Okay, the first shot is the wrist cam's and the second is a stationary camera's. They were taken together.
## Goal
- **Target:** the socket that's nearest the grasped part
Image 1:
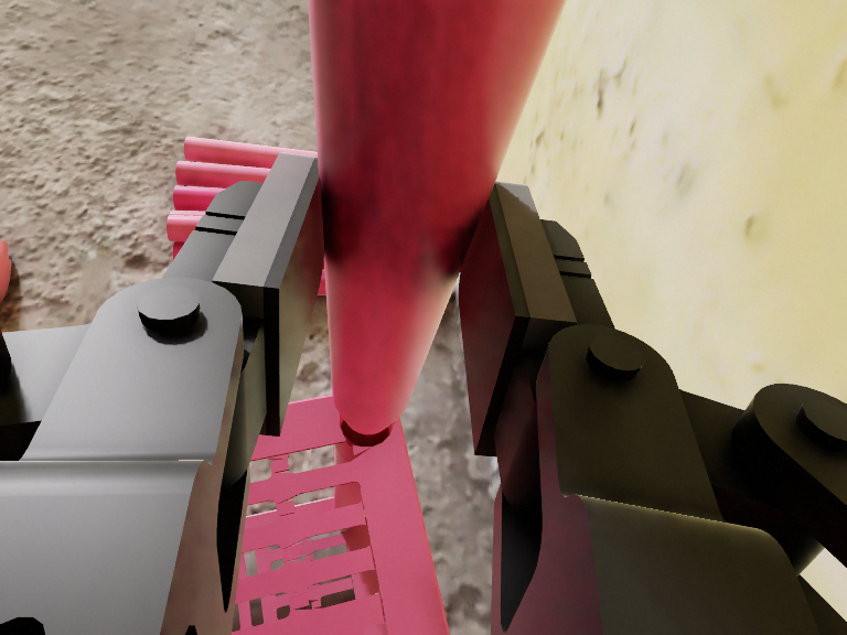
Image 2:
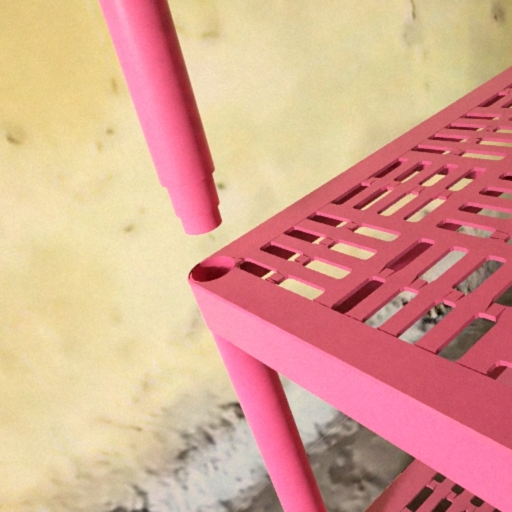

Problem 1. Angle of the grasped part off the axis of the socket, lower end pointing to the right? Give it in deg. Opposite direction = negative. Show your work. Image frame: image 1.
Lower end at (368, 409)
50 mm back along its center line: (375, 366)
If it were straight, that would be at (378, 357)
The difference has a component of 1.1 px to the left
At about 3.56 px/mm, that's 1.1 / 3.56 = 0.3 mm
Its top leans asin(0.3 / 50) = 0° that way
So: 0
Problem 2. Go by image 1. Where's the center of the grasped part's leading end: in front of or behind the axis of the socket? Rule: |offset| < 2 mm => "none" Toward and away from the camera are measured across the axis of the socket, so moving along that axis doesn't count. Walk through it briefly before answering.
Image 1: lower end at (368, 409), socket at (366, 420)
Image 2: lower end at (203, 225), socket at (213, 269)
Let g be the gap along the axis, d the offset away from image 1's camera, and s the offset to the right in image 1
s ≈ -0.1 mm
In image 1 it looks 3.7 mm out along the axis: 0.28 g + 0.96 d = 3.7
In image 2 it looks 20.1 mm out along the axis: 0.88 g - 0.02 d + 0.47 s = 20.1
Solving: g = 22.8 mm, d = -2.8 mm
So: In front
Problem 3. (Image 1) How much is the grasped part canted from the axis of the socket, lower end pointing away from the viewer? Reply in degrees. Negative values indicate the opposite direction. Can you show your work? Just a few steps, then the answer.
If it were straight, the grasped part would be seen about 17° from end-on
It's seen about 14° from end-on
Its top leans 17 - 14 = 3° toward the viewer, so its lower end points away from the viewer
So: 3
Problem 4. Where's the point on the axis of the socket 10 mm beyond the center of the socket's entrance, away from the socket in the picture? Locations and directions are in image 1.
(368, 412)
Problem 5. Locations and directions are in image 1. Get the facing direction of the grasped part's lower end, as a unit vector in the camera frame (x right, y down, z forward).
[-0.12, 0.39, 0.91]
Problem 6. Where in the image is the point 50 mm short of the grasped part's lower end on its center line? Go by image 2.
(169, 118)
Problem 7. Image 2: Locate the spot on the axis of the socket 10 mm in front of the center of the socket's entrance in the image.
(206, 251)
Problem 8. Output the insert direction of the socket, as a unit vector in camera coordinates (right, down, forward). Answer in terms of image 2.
[0.28, 0.84, 0.47]
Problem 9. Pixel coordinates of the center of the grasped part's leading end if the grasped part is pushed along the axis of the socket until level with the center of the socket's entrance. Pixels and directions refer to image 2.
(218, 267)
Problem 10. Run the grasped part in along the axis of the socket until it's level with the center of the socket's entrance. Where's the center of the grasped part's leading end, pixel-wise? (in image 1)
(365, 426)
